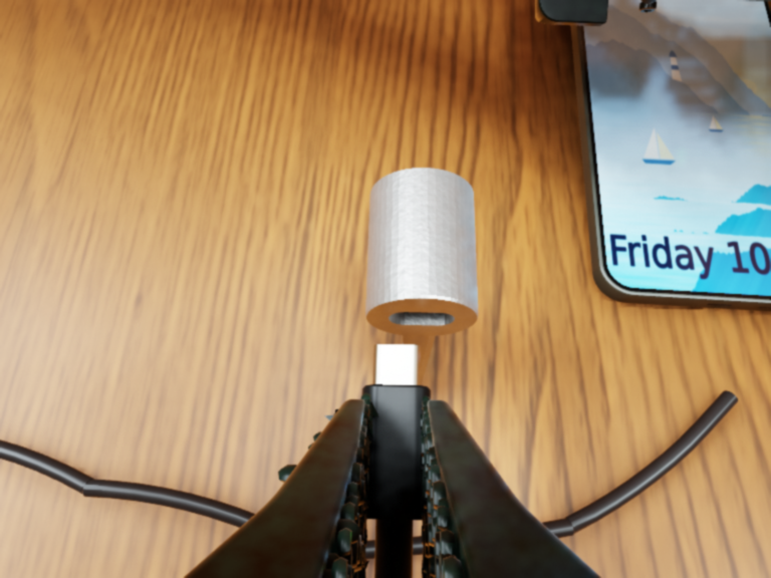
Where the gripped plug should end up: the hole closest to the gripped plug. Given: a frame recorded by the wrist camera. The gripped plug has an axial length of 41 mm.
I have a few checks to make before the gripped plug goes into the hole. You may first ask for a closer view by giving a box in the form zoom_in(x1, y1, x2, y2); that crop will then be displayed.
zoom_in(230, 148, 660, 578)
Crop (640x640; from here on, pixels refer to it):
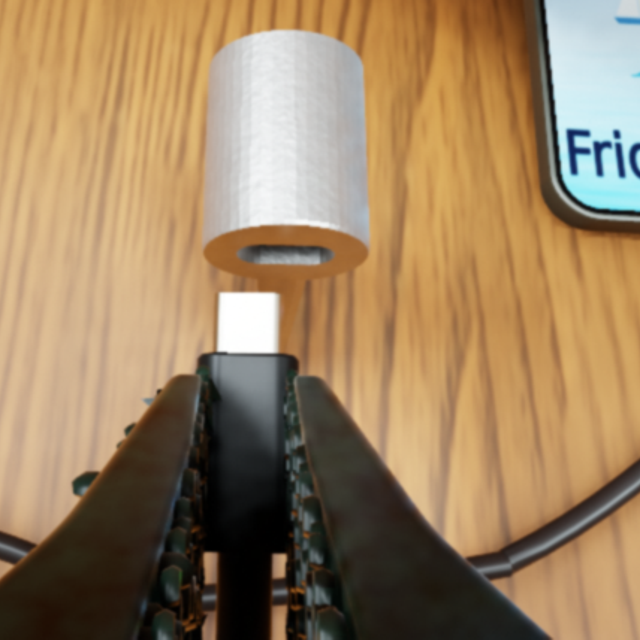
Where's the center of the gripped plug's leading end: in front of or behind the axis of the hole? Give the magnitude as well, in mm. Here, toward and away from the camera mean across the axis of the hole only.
7.3 mm in front
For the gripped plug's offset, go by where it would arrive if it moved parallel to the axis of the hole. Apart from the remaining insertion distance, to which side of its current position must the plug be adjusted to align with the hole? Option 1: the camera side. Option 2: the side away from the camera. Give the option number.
2
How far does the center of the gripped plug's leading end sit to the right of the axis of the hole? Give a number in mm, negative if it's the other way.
-4.5
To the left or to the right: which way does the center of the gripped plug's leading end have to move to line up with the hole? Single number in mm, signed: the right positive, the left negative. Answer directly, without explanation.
4.5
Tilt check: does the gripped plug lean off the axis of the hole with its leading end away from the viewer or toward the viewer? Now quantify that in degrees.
4° toward
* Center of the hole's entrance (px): (285, 255)
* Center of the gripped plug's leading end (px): (249, 294)
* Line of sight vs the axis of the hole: 70°
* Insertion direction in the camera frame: [0.02, -0.92, 0.39]
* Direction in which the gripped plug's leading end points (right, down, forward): [0.02, -0.95, 0.32]
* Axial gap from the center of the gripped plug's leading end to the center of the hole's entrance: 7.8 mm
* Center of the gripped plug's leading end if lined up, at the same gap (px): (285, 312)
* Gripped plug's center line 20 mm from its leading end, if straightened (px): (246, 466)
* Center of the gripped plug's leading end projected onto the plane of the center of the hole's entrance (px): (250, 234)
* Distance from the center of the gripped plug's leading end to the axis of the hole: 8.6 mm
